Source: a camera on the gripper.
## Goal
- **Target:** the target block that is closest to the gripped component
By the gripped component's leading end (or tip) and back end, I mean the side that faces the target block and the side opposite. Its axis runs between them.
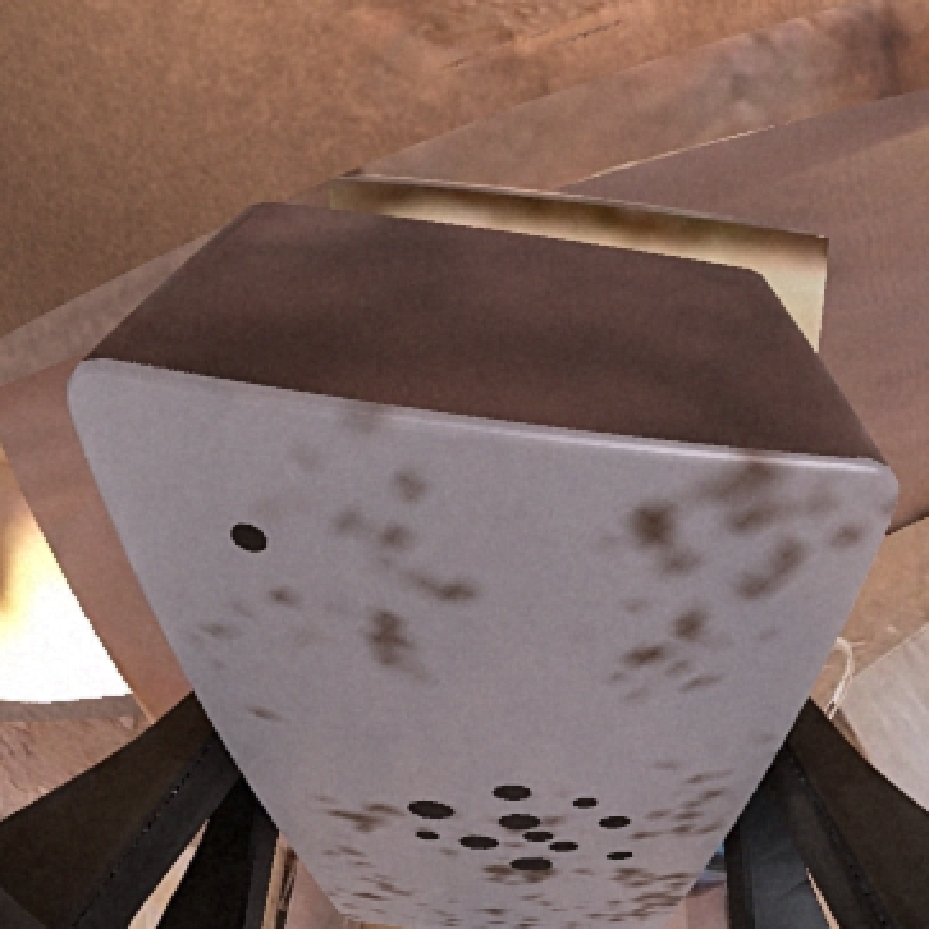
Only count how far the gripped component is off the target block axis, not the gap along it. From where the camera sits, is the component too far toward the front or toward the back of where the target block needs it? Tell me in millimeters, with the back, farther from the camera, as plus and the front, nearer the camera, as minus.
-8.6 mm
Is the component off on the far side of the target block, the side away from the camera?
No
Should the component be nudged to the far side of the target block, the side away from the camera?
Yes
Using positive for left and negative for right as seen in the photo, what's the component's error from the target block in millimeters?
+12.9 mm
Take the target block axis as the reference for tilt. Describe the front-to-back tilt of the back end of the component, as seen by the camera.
Leaning away from the camera
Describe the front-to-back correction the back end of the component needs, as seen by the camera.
Leaning toward the camera
